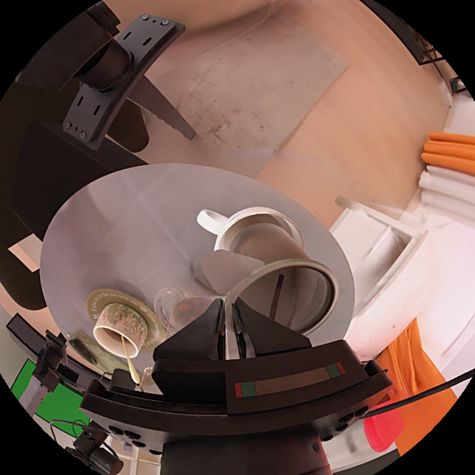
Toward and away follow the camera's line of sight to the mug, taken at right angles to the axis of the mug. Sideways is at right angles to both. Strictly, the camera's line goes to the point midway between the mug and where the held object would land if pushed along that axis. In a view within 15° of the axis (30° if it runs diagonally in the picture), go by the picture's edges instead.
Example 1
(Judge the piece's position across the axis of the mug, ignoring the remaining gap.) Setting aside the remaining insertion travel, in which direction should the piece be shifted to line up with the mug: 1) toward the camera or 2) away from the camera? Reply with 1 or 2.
2
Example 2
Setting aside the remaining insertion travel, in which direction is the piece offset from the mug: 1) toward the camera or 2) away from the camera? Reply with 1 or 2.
1
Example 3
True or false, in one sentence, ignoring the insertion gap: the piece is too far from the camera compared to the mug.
False, it is not too far from the camera.
